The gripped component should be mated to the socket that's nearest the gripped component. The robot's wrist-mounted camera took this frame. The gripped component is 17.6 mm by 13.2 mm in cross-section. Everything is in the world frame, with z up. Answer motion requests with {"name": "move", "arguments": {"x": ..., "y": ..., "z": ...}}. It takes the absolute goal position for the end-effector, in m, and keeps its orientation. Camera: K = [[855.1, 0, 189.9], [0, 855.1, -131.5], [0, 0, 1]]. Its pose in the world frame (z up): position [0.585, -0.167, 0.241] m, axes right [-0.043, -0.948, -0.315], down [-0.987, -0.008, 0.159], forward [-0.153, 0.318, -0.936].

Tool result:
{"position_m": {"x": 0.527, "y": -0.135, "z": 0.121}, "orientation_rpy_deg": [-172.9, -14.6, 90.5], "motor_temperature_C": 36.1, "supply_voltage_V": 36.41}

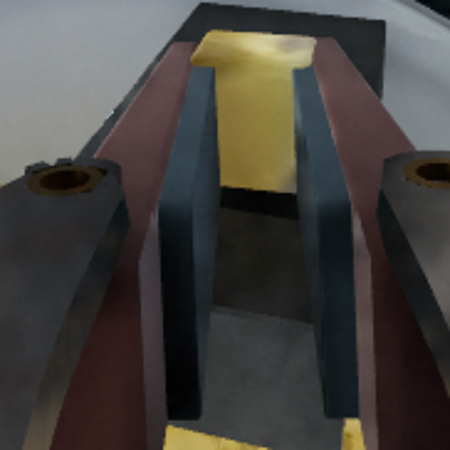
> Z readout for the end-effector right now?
0.121

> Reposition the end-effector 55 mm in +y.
{"name": "move", "arguments": {"x": 0.527, "y": -0.080, "z": 0.121}}

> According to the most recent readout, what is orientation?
[-172.9, -14.6, 90.5]
